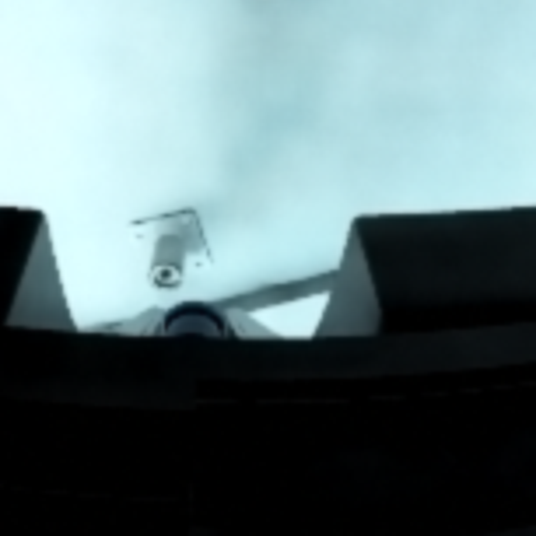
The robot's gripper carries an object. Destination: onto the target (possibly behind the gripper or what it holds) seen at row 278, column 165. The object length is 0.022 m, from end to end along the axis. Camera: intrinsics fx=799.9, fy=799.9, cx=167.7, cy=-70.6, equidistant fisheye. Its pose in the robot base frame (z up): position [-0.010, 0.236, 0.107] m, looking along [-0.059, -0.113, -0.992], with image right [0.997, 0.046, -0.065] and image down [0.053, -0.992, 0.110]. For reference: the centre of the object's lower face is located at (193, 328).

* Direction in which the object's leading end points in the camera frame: [0.06, 0.02, 1.00]
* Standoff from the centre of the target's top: 0.0206 m
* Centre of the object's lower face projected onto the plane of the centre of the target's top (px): (196, 280)

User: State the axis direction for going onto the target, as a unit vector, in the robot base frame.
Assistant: [0.00, 0.00, -1.00]

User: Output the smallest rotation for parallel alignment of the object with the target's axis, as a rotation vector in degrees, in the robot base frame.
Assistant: [7, 0, 0]

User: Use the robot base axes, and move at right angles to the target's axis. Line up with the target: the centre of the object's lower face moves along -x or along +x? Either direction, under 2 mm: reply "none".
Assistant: -x

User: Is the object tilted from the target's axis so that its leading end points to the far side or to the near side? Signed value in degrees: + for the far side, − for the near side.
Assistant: 7

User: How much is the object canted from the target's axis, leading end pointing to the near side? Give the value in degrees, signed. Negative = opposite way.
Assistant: -7

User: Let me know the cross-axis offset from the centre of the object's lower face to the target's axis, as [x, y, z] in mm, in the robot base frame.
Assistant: [-7.3, 0.1, 0.0]
